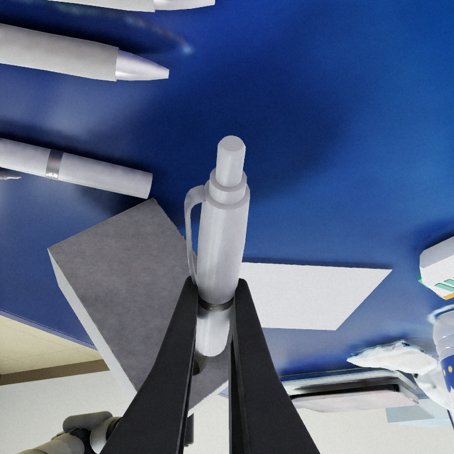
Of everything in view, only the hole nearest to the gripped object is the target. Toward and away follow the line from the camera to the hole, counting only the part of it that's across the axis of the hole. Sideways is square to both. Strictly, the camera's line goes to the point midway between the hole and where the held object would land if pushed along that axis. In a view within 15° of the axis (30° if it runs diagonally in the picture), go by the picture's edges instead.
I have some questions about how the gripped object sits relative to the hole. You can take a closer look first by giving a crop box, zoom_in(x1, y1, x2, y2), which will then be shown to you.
zoom_in(150, 260, 270, 380)
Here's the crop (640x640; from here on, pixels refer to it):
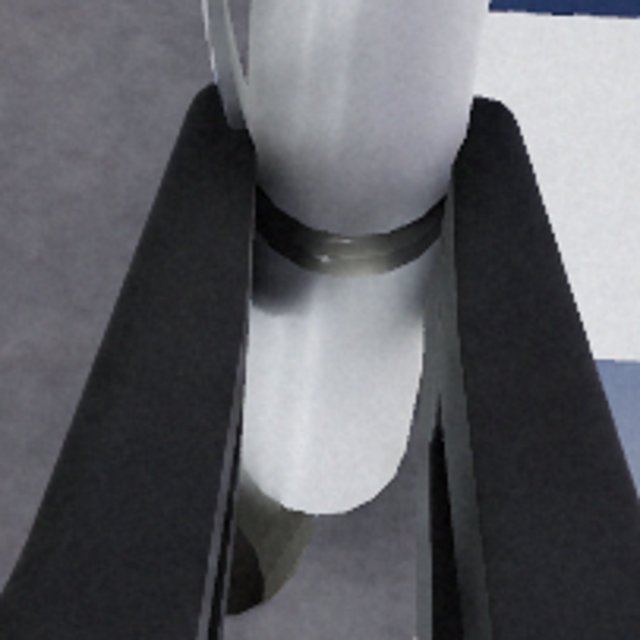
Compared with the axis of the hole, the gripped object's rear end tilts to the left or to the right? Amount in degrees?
8.8° left
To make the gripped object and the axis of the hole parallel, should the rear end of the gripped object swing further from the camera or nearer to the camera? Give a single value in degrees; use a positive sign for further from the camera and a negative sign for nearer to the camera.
-0.6
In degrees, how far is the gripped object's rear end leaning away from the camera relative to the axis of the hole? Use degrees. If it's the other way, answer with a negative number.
0.6
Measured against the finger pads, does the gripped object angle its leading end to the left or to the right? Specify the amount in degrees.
0.5° right
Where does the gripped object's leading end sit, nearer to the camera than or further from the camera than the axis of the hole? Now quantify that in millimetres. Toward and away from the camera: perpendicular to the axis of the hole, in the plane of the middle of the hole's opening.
2.2 mm further
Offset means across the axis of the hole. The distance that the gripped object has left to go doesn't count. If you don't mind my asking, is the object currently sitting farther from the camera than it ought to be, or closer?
farther
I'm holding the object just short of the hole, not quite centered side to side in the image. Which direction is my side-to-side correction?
Leftward.
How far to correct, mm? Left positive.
4.3 mm
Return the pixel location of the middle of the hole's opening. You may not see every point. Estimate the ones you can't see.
(210, 511)
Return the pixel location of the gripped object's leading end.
(321, 431)
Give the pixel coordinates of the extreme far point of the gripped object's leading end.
(359, 359)
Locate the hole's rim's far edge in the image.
(258, 421)
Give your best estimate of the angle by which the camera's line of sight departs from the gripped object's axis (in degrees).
21.3
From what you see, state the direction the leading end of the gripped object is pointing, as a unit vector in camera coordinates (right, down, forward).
[-0.06, 0.58, 0.81]
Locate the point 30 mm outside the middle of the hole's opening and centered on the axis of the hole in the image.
(270, 386)
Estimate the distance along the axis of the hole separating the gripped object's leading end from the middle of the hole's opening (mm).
20.8
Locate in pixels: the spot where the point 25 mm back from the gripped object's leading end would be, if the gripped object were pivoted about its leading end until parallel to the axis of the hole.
(393, 305)
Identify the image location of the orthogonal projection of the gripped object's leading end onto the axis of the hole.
(250, 428)
